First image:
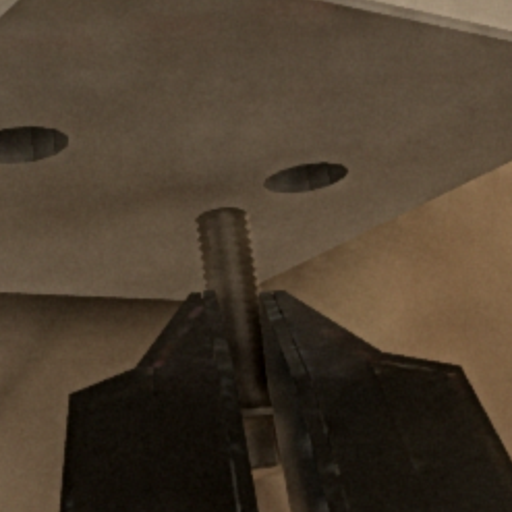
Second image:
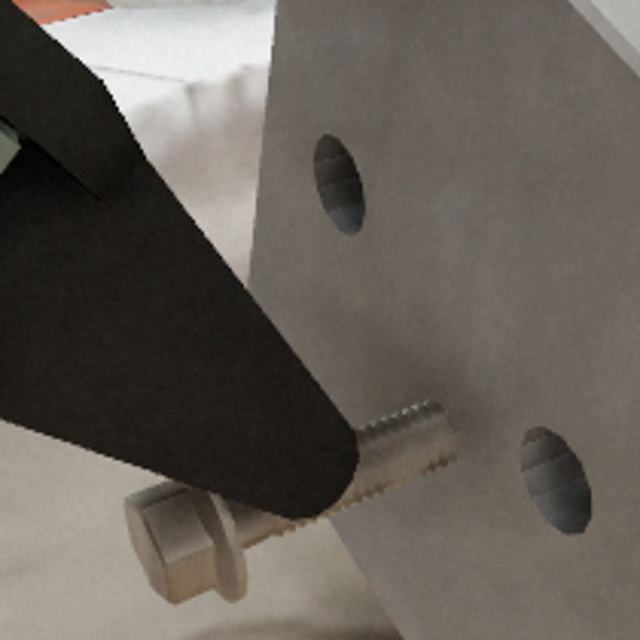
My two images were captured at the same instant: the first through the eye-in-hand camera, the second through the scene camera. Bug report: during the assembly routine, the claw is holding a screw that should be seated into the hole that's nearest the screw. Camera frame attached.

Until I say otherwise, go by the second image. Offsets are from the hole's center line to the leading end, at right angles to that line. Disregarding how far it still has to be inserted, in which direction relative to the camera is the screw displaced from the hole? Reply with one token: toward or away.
away
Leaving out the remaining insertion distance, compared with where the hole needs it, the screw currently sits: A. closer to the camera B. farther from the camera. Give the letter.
B
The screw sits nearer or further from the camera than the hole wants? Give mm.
Further, 7 mm.
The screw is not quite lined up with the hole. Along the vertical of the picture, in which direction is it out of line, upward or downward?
Upward
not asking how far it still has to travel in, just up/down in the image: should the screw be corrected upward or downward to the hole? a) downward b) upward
a
